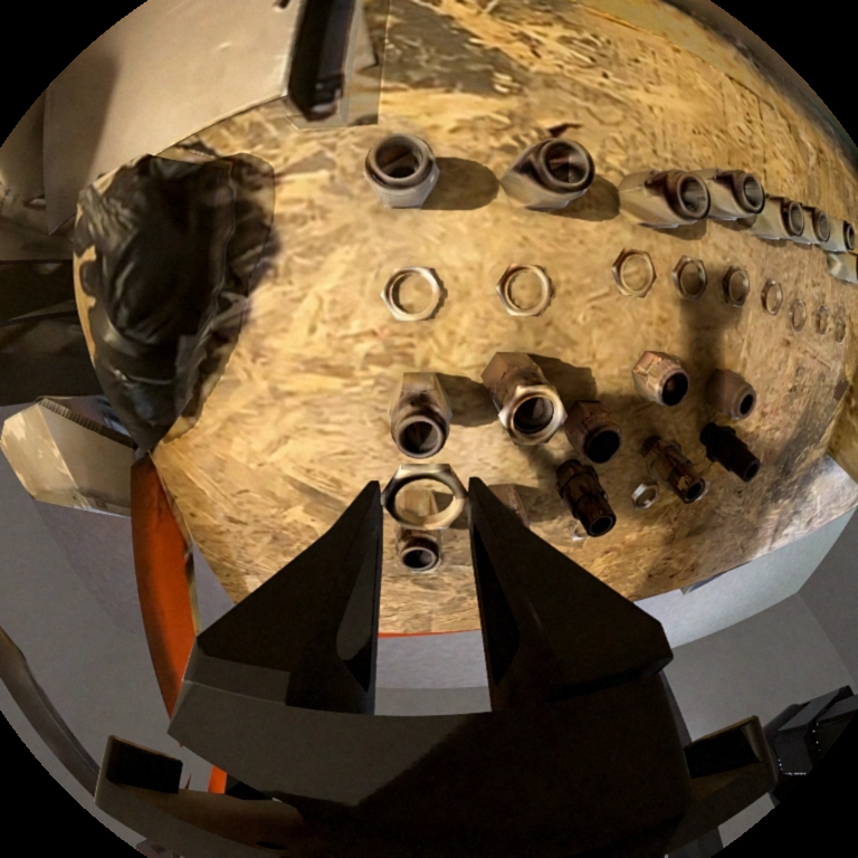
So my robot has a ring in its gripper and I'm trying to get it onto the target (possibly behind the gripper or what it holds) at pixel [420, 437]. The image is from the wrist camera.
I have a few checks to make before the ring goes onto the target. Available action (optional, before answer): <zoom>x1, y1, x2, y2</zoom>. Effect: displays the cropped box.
<zoom>340, 400, 510, 570</zoom>
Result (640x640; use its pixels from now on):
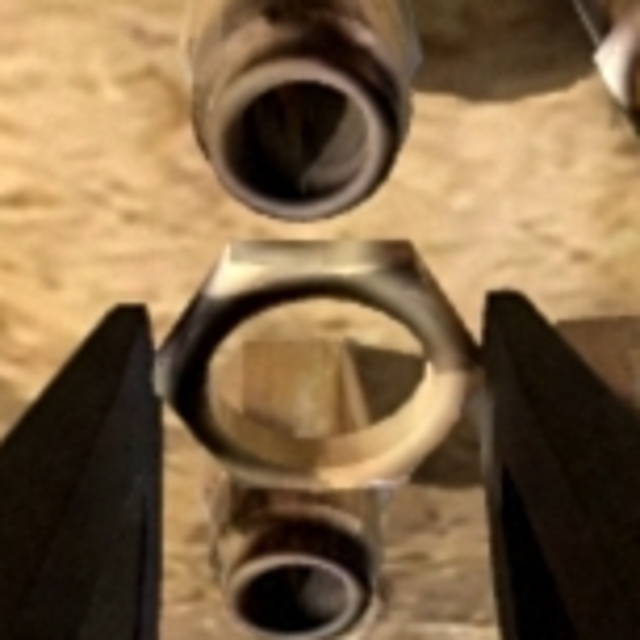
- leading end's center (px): (319, 358)
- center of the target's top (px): (302, 140)
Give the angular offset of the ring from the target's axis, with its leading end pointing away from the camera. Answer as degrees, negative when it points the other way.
-2
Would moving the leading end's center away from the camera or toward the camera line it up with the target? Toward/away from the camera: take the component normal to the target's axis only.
toward
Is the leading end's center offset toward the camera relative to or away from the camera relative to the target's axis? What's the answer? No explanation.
away
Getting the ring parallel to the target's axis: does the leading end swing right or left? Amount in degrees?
1° left
